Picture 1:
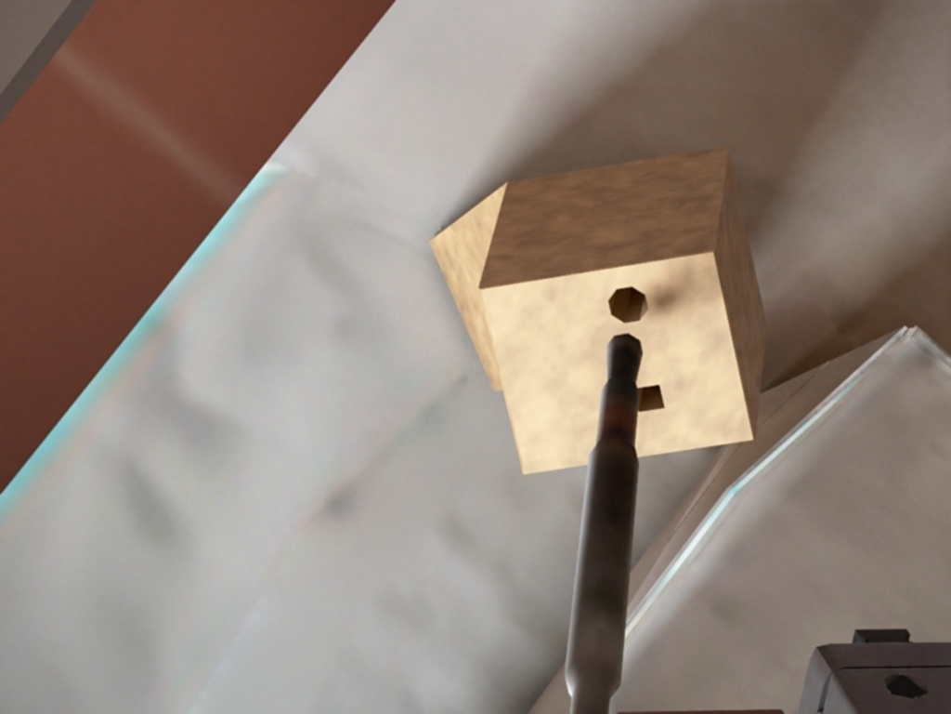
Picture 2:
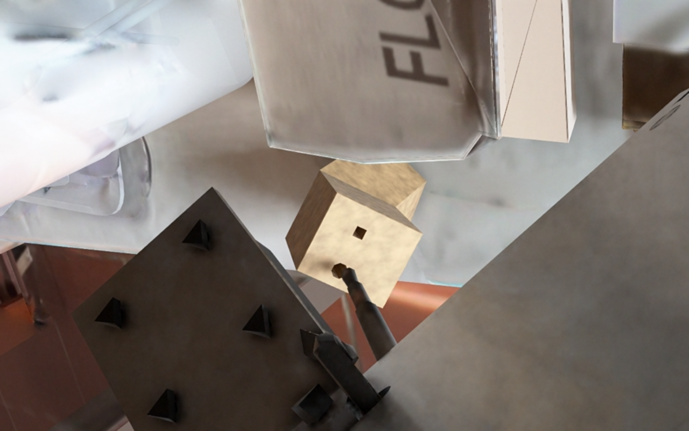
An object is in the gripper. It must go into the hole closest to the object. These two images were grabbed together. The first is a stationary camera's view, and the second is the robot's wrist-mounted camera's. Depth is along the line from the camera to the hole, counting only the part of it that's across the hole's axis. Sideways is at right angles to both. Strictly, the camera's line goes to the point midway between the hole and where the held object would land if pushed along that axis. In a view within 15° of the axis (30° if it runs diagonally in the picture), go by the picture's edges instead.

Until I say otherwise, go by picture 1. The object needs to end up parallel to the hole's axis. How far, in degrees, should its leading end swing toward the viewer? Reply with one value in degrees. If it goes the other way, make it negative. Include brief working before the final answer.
If it were straight, the object would be seen about 25° from end-on
It's seen about 25° from end-on
Its rear end leans 25 - 25 = 0°
=> 0

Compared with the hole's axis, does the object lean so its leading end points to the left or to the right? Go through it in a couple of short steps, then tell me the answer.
Leading end at (624, 347)
50 mm back along its center line: (613, 466)
If it were straight, that would be at (603, 467)
The difference has a component of 9.7 px to the right
At about 5.71 px/mm, that's 9.7 / 5.71 = 1.7 mm
Its rear end leans asin(1.7 / 50) = 2° that way, so its leading end points to the left
=> Left

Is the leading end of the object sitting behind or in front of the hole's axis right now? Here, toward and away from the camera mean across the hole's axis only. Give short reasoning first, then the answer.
Picture 1: leading end at (624, 347), hole at (628, 304)
Picture 2: leading end at (348, 274), hole at (339, 270)
Let g be the gap along the axis, d the offset away from picture 1's camera, and s the offset to the right in picture 1
s ≈ 0.8 mm
In picture 1 it looks 7.9 mm out along the axis: 0.42 g + 0.91 d = 7.9
In picture 2 it looks 3.0 mm out along the axis: 0.36 g - 0.24 d - 0.9 s = 3.0
Solving: g = 12.3 mm, d = 3.0 mm
=> Behind
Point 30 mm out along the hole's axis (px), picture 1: (616, 372)
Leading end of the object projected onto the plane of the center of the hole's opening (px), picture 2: (343, 265)
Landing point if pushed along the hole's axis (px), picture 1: (629, 319)

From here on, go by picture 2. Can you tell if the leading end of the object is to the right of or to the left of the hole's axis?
Right

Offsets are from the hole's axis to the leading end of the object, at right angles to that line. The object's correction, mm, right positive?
-2.7 mm
